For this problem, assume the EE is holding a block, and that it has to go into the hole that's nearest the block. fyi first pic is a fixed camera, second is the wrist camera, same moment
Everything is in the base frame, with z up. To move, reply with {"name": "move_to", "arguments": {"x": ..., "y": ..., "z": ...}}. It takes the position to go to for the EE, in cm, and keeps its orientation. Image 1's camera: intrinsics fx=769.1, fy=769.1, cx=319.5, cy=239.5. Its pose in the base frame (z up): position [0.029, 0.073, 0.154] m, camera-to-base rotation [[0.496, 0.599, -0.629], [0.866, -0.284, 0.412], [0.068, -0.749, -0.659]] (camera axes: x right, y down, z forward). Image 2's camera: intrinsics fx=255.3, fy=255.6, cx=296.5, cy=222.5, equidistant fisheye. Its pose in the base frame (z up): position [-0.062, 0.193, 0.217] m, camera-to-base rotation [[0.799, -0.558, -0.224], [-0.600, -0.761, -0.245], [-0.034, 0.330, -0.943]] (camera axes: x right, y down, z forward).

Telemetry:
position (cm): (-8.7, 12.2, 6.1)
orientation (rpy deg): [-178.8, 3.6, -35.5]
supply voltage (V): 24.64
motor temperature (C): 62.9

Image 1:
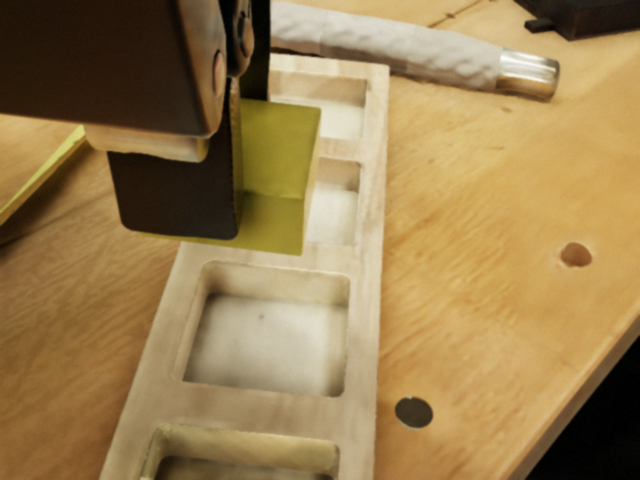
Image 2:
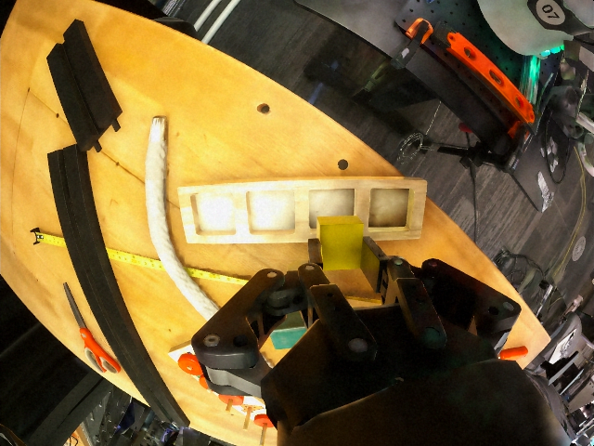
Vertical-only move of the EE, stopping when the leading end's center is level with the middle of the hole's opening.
{"name": "move_to", "arguments": {"x": -8.7, "y": 12.2, "z": 2.5}}
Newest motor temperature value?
62.9 C
